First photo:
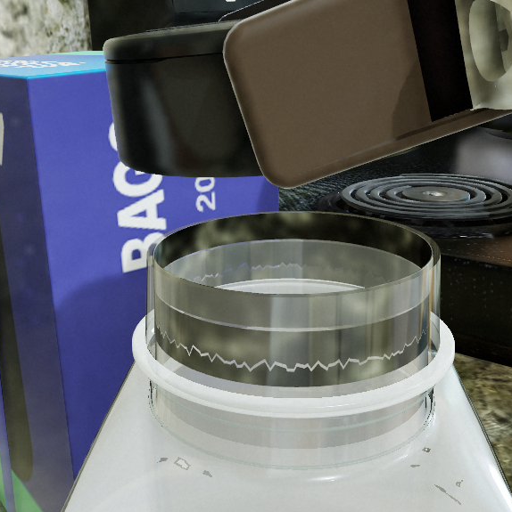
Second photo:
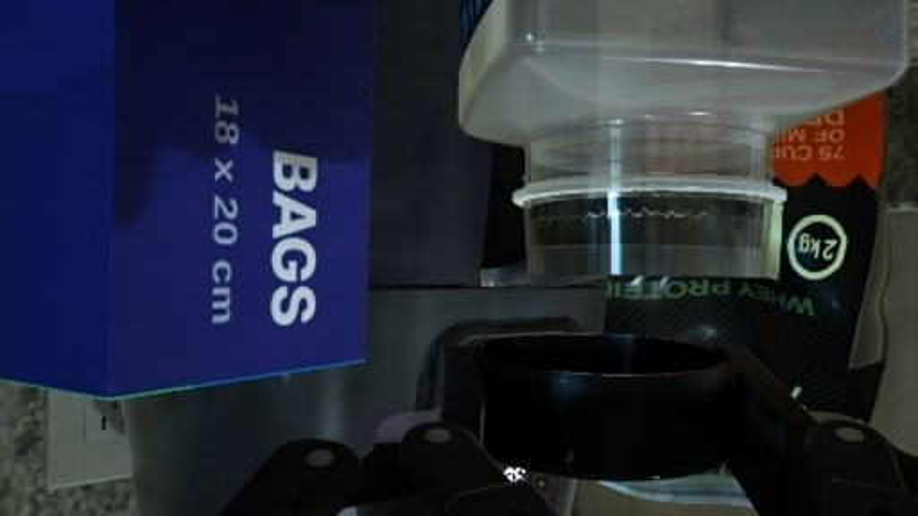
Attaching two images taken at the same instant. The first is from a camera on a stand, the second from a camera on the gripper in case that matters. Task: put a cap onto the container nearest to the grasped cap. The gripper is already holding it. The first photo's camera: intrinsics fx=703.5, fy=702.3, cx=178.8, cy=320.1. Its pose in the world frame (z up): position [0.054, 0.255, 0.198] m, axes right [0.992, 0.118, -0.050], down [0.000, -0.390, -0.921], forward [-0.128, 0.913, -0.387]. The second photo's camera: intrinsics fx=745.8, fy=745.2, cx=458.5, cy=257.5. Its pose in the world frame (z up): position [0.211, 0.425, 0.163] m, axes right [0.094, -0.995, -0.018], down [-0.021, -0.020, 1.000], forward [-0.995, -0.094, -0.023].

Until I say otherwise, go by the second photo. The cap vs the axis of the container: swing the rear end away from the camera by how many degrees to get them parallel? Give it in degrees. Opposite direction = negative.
-4
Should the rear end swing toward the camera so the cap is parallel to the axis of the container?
yes
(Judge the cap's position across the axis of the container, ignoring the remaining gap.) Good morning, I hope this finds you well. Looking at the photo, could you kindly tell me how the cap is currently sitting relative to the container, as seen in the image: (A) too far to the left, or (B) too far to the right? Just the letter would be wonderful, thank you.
A
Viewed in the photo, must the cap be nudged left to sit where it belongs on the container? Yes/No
No
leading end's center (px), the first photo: x=276, y=140
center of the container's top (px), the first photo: x=289, y=246
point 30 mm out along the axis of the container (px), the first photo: x=291, y=58
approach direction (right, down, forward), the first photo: [0.05, 0.92, 0.39]
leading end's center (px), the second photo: x=598, y=351
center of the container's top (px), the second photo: x=642, y=275
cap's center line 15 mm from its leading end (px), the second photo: x=597, y=420
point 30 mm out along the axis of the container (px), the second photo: x=641, y=417
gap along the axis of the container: 16.3 mm
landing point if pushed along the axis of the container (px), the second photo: x=599, y=274
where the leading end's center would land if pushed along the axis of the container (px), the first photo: x=275, y=232
